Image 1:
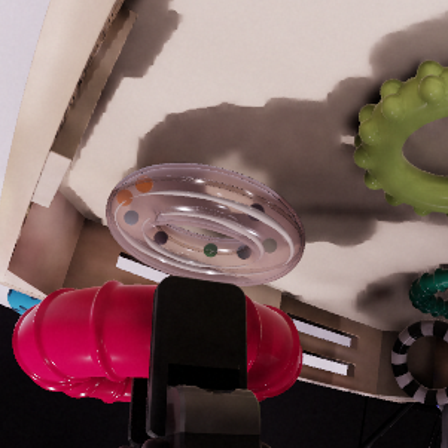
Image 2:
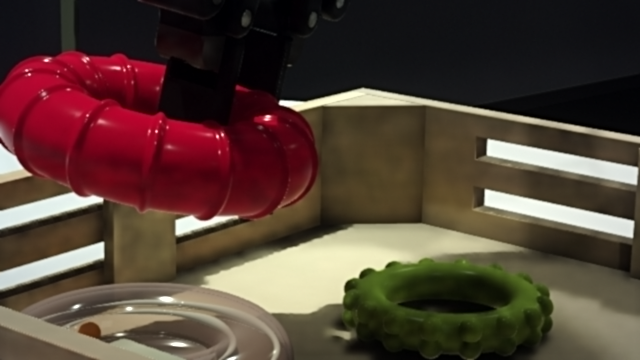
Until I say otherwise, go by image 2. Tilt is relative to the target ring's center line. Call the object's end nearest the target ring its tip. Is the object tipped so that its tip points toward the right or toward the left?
Its tip points toward the left.
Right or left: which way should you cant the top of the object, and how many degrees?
Left, 11.5 degrees
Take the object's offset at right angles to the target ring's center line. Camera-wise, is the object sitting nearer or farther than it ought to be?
farther
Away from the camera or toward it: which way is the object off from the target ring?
away
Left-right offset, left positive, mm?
-2.4 mm
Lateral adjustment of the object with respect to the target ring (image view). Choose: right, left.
Left
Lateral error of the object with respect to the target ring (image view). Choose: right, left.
Right
